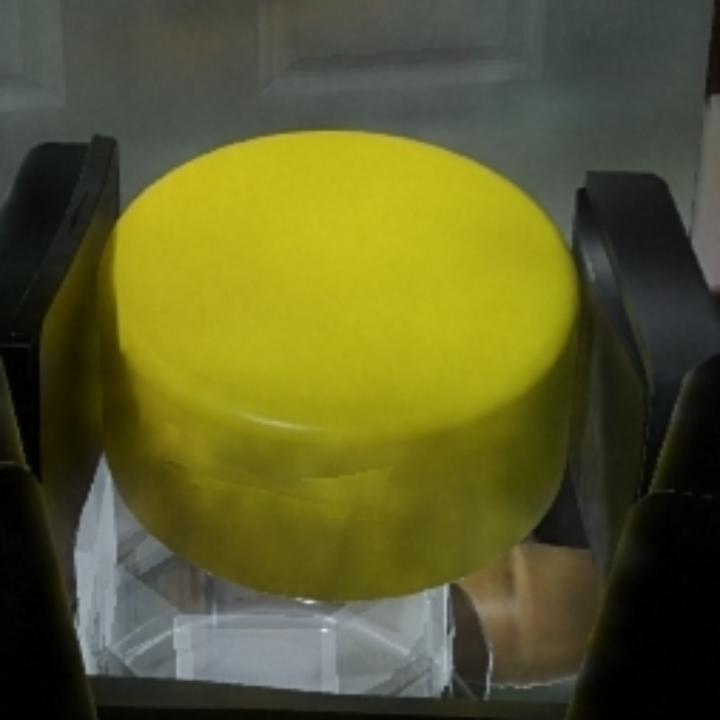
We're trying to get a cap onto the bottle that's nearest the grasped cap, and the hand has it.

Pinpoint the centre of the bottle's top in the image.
(264, 504)

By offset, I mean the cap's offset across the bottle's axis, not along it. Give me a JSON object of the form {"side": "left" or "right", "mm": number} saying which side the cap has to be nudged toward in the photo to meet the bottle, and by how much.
{"side": "left", "mm": 5.2}

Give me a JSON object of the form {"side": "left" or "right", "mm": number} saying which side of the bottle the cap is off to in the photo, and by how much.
{"side": "right", "mm": 5.2}

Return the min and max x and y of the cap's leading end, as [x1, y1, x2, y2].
[104, 287, 565, 605]

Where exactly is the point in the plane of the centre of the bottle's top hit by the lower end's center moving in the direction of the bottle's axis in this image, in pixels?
(334, 477)

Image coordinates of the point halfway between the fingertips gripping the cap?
(341, 271)

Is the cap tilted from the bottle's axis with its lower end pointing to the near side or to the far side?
far side

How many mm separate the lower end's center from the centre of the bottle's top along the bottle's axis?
4.1 mm

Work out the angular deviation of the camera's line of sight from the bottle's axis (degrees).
51

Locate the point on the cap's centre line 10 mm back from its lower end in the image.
(337, 332)

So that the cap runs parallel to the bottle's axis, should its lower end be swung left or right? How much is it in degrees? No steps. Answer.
1° right

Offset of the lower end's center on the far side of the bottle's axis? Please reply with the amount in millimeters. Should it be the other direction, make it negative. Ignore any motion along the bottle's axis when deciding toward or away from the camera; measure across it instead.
3.2

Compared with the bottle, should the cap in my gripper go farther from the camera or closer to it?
It should go closer to the camera.

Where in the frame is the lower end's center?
(335, 434)
